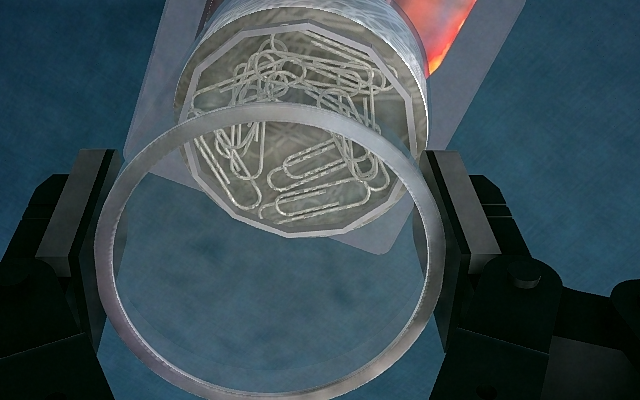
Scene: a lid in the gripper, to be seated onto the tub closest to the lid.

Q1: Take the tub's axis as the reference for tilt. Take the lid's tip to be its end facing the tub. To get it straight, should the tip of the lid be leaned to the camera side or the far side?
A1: Lean it 9° to the camera side.
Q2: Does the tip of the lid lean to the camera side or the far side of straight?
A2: It leans to the far side, by 9°.
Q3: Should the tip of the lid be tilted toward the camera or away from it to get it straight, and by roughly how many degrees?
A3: Toward the camera, 9°
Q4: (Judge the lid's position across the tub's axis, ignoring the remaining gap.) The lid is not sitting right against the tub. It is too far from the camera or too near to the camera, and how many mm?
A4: Too far from the camera, by 3 mm.
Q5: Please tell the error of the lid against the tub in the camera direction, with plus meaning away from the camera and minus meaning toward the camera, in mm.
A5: +3 mm
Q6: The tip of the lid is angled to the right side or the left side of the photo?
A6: It is angled to the left side.
